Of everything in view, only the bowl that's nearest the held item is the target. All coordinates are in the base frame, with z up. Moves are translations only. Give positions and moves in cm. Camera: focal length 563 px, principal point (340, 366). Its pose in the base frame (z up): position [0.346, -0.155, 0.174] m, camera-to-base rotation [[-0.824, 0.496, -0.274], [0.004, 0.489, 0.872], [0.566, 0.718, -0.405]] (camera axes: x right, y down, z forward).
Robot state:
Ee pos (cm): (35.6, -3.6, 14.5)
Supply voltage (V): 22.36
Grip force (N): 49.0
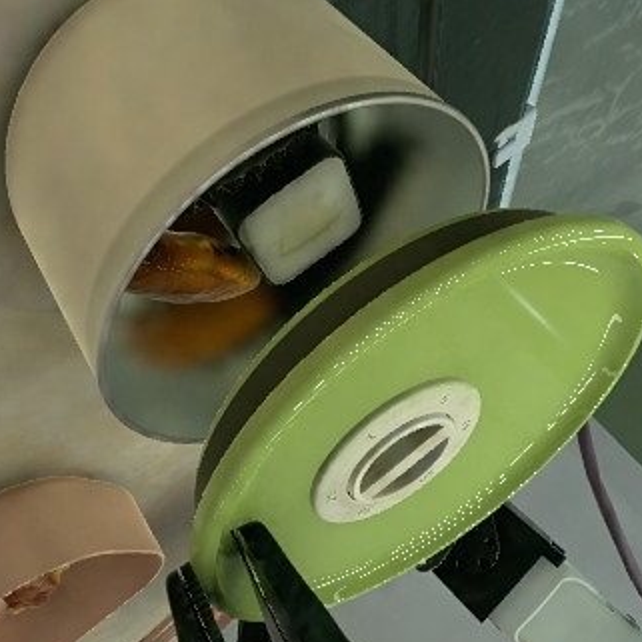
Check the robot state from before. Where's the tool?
(35.6, -3.6, 14.5)
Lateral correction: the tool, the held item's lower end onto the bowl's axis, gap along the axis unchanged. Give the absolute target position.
(35.7, -3.6, 14.5)
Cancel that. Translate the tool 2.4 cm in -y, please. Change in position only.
(0.0, -2.4, 0.0)
